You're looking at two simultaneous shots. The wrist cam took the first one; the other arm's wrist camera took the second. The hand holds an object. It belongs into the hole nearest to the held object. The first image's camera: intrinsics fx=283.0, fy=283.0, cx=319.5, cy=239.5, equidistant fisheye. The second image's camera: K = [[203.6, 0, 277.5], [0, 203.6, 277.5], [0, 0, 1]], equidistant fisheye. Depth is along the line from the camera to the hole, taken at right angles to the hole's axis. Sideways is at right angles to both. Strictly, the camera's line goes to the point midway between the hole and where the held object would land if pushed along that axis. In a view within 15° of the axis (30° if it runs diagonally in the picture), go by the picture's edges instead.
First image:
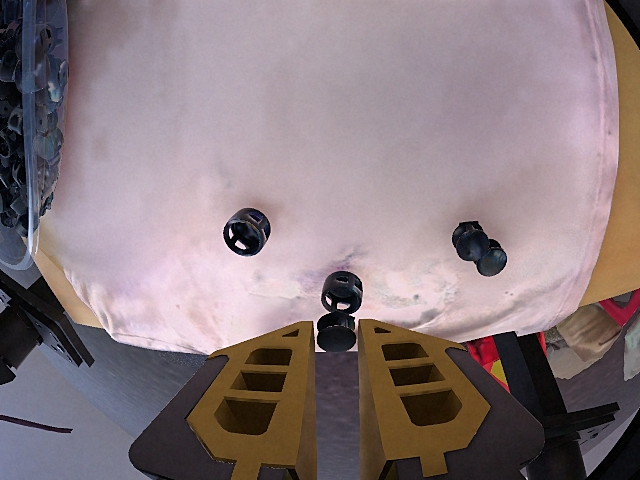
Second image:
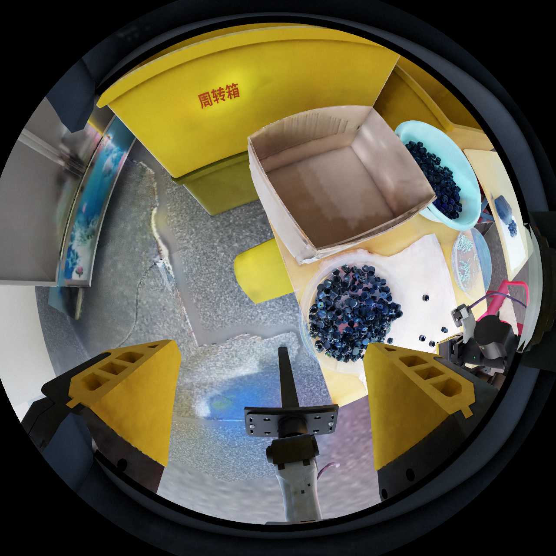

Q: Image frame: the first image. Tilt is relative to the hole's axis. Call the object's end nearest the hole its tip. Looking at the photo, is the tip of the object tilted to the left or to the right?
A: To the left.

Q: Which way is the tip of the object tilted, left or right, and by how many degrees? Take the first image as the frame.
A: Left, 8 degrees

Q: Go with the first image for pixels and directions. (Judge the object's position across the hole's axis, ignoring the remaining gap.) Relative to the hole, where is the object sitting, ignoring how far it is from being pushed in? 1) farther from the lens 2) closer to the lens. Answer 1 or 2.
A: 2

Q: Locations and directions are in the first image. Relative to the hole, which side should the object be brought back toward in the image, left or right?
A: Right

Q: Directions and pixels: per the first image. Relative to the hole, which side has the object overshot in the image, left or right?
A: Left
